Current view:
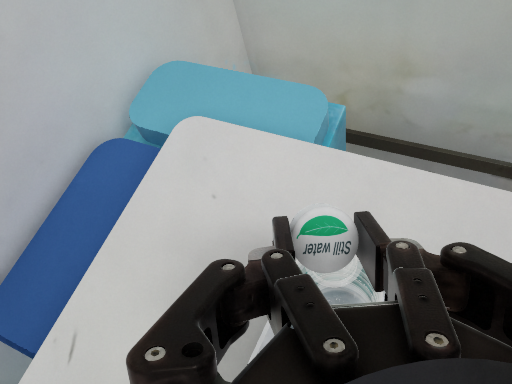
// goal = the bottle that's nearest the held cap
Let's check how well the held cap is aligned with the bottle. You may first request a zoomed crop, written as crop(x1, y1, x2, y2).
crop(260, 160, 390, 290)
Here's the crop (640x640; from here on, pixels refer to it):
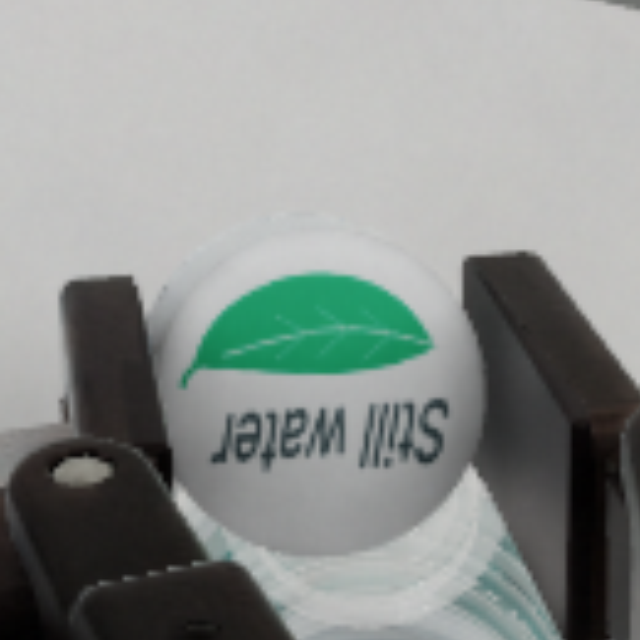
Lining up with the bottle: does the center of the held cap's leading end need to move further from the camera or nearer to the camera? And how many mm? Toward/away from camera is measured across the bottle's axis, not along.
Nearer, 2.2 mm
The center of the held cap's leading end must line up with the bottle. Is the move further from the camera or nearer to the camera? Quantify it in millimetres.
Nearer, 2.2 mm
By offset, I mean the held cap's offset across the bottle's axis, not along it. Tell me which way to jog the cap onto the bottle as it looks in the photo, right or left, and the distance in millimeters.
Right, 5.3 millimeters
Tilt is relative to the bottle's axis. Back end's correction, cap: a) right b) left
b
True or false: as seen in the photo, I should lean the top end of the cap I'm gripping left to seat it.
True
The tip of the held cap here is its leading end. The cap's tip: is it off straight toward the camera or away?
Away, by 31°.
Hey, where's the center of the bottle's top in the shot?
[355, 427]
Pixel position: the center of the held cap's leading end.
[297, 373]
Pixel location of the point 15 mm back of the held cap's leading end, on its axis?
[320, 393]
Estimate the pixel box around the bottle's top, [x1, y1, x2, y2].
[233, 316, 480, 545]
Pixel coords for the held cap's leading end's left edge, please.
[136, 389]
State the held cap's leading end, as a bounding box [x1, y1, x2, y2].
[136, 212, 459, 534]
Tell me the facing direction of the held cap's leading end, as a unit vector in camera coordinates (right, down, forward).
[0.01, -0.02, 1.00]
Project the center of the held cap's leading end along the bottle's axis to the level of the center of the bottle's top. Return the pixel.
[302, 411]
